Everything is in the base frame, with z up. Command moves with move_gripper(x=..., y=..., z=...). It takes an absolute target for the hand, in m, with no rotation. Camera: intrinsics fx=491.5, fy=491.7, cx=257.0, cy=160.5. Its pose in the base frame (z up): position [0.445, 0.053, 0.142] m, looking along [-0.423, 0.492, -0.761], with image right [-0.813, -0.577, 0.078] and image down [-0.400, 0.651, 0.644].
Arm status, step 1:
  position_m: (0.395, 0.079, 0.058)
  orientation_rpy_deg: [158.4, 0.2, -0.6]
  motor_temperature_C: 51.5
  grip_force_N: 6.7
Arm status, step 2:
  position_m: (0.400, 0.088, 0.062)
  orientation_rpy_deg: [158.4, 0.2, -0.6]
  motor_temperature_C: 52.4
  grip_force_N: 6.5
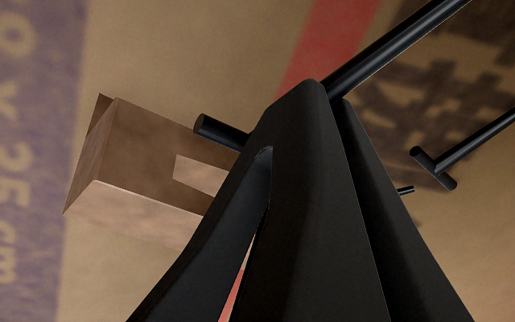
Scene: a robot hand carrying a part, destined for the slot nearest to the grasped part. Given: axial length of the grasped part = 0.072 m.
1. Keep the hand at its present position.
move_gripper(x=0.400, y=0.088, z=0.062)
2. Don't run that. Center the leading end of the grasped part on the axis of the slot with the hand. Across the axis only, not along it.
move_gripper(x=0.392, y=0.087, z=0.058)
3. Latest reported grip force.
6.5 N
